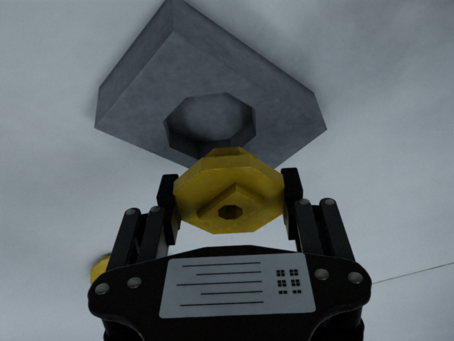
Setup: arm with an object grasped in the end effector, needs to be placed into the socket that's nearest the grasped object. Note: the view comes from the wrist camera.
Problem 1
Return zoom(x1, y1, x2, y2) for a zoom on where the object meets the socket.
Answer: zoom(150, 10, 370, 230)
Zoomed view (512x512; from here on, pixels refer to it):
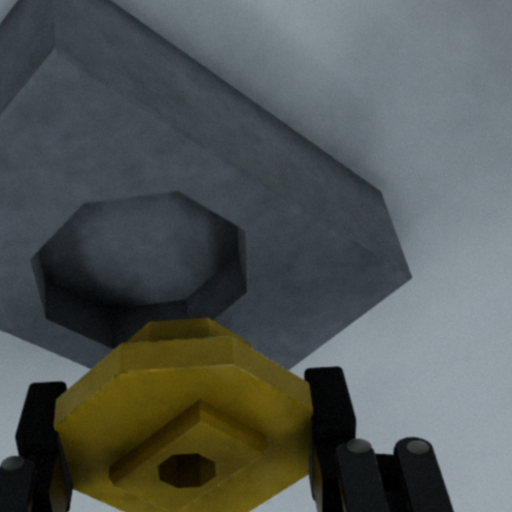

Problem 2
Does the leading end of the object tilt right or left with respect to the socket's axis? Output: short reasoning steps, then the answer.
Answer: Leading end at (183, 366)
20 mm back along its center line: (186, 443)
If it were straight, that would be at (195, 446)
The difference has a component of 9.1 px left
At about 5.16 px/mm, that's 9.1 / 5.16 = 1.8 mm
Its back end leans asin(1.8 / 20) = 5° that way, so its leading end points right
So: right

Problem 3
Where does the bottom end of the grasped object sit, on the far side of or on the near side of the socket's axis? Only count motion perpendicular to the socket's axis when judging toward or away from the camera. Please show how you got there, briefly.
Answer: Leading end at (183, 366), socket at (142, 276)
Gap along the axis ≈ 24.4 mm
Pushed straight in, it lands at (171, 281)
Its miss has a component of 8.5 px to the far side
Scale that way ≈ 3.15 px/mm
Offset = 8.5 / 3.15 = 2.7 mm
So: far side

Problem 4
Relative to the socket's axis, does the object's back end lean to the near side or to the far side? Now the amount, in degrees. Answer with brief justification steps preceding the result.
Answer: If it were straight, the object would be seen about 52° from end-on
It's seen about 48° from end-on
Its back end leans 52 - 48 = 4° to the near side, so its leading end points to the far side
So: 4 degrees to the near side

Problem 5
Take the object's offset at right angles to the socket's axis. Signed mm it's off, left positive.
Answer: -6.2 mm

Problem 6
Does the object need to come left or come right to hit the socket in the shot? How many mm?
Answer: Left, 6.2 mm

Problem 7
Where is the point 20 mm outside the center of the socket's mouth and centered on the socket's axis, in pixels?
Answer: (150, 345)
